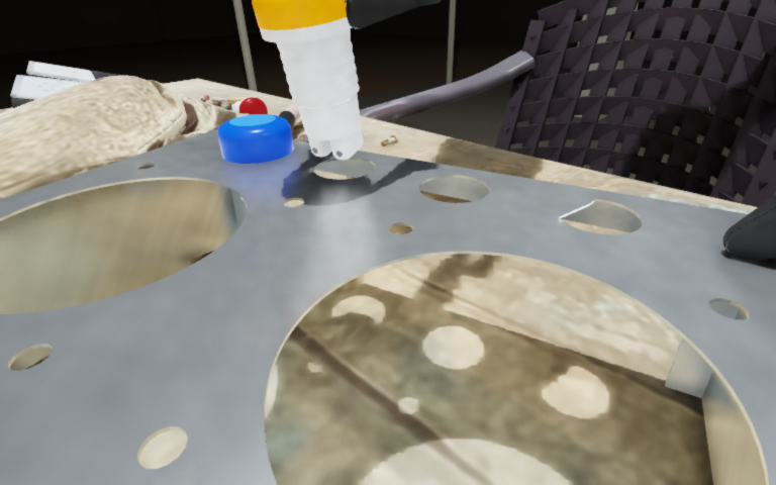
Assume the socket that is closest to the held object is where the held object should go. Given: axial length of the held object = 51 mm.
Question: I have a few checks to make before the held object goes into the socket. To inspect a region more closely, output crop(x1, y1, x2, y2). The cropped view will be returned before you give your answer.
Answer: crop(150, 0, 450, 300)
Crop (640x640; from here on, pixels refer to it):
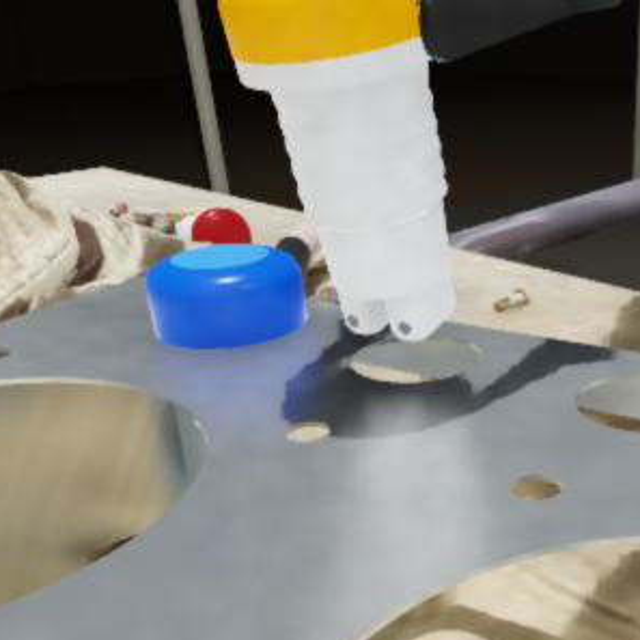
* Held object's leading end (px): (403, 325)
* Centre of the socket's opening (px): (416, 357)
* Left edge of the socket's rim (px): (350, 361)
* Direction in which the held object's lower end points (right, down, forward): [0.13, 0.77, 0.63]
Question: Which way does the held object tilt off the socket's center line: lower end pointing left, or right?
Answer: Right
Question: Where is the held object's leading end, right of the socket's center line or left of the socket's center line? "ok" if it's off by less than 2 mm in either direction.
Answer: ok
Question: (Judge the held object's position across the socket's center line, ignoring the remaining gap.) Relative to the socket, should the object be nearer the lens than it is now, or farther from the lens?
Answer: Farther
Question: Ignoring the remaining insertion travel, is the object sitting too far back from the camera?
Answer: No.
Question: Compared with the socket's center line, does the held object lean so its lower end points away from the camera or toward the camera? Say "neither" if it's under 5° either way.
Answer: Away
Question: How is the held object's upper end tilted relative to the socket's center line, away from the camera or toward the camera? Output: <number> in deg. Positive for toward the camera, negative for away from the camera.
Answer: +8
